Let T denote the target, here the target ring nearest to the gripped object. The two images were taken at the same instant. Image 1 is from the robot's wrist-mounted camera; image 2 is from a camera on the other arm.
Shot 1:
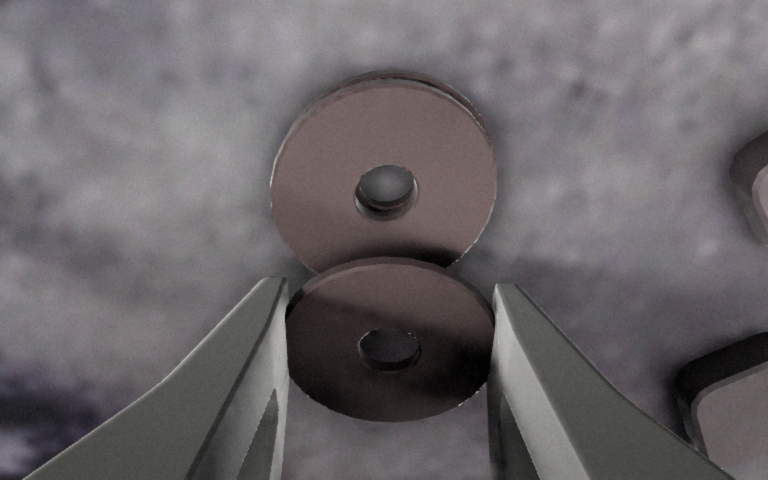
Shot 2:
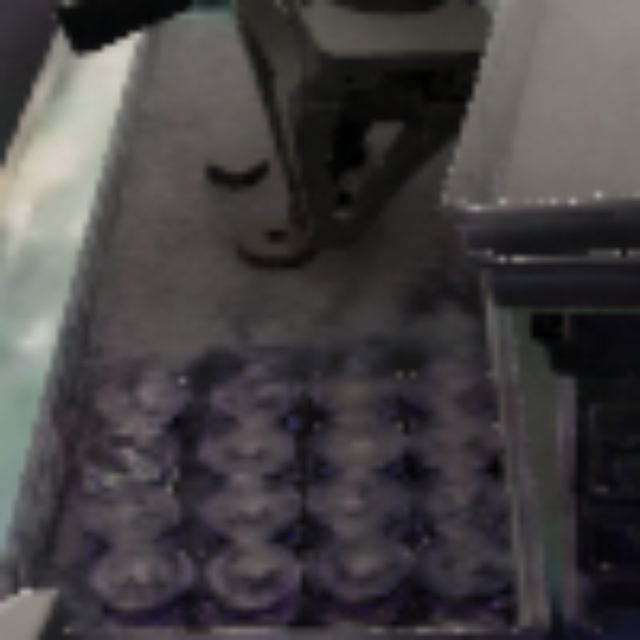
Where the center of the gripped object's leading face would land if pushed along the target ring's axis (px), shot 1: (384, 320)
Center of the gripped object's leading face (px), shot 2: (327, 215)
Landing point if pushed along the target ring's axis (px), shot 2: (327, 226)
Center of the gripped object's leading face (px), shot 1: (389, 339)
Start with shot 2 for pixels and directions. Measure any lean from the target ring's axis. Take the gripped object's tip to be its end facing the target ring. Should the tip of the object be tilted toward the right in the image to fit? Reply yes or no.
yes
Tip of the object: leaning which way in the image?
Left
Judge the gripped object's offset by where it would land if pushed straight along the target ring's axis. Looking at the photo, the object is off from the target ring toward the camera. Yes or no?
No
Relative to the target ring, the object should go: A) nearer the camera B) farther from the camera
A
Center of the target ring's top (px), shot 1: (386, 194)
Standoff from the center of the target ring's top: 4.6 mm
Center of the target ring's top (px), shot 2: (276, 235)
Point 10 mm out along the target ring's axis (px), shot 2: (275, 211)
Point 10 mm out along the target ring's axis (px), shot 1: (399, 232)
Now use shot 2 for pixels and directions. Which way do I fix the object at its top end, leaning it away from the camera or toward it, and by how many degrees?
Away from the camera, 7°
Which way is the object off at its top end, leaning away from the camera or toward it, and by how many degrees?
Toward the camera, 7°
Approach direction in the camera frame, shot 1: [-0.15, -0.48, 0.86]
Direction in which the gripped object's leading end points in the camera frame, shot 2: [-0.21, 0.85, 0.49]
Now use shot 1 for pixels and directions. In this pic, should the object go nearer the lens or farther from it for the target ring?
Nearer
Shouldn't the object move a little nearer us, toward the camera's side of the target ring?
Yes
